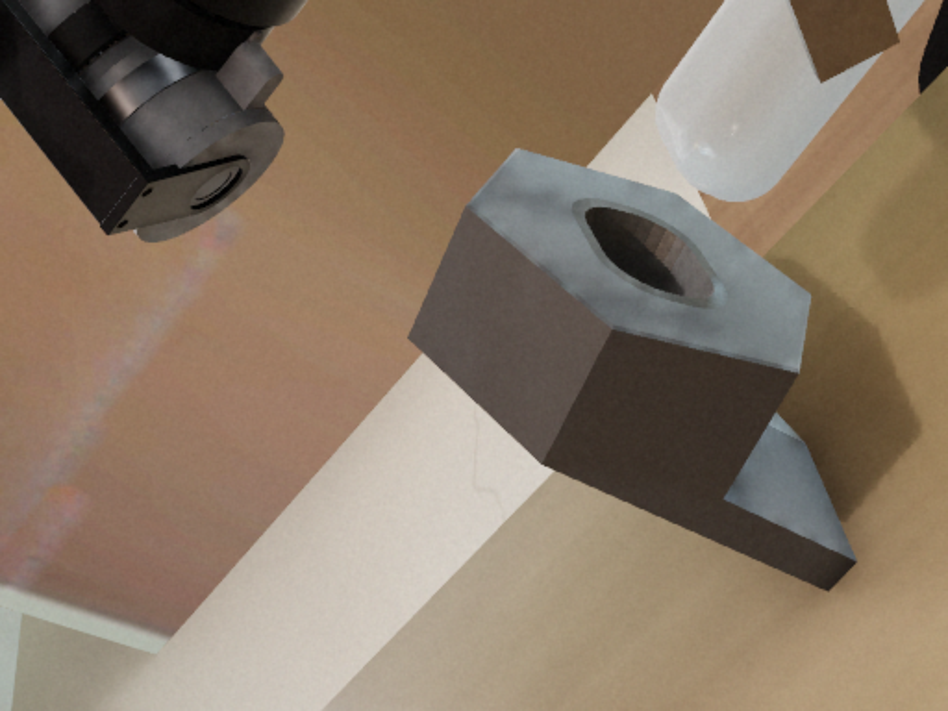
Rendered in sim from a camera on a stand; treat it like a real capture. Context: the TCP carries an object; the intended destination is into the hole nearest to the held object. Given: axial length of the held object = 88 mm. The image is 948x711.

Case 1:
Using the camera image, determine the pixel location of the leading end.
(691, 171)
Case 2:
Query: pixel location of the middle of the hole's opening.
(648, 251)
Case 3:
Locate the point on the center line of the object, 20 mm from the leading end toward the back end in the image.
(747, 97)
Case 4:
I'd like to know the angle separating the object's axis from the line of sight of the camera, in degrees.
71.8
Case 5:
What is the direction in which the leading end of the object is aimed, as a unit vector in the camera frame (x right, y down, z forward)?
[-0.52, 0.71, 0.48]
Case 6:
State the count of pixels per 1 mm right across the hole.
4.5
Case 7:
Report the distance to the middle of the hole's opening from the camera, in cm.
32.5 cm
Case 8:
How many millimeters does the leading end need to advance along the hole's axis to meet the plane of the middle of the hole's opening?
20.8 mm
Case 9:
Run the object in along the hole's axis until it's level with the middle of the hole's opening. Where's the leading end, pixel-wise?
(649, 251)
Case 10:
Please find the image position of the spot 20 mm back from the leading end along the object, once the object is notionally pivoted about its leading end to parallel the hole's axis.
(733, 88)
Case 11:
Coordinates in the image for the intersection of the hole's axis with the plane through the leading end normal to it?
(690, 170)
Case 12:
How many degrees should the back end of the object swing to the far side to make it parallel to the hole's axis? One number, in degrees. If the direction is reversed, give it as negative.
0.8
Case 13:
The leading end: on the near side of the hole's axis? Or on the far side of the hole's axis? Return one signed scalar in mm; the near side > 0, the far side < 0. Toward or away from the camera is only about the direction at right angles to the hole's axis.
0.1
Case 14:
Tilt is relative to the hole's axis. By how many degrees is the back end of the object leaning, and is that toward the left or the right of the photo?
9.8°, toward the right.
